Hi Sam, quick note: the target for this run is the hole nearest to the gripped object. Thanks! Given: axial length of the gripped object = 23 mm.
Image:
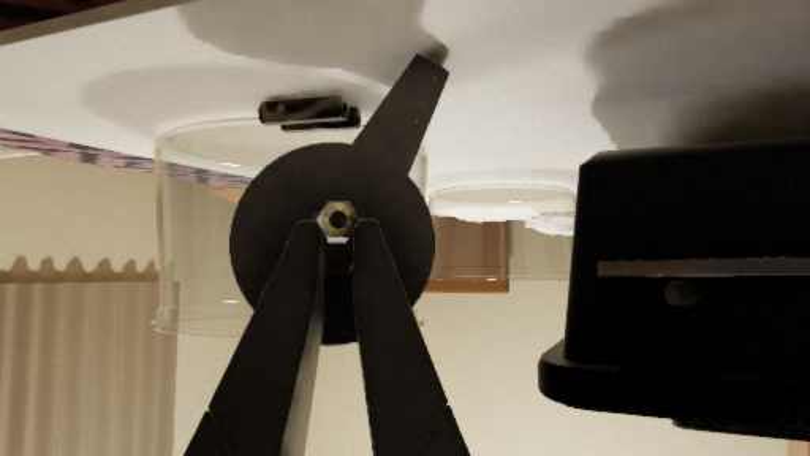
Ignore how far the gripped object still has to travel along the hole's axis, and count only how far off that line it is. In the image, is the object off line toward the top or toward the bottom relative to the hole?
Toward the top
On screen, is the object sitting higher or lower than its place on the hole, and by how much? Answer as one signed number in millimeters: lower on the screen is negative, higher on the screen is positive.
+2.6 mm
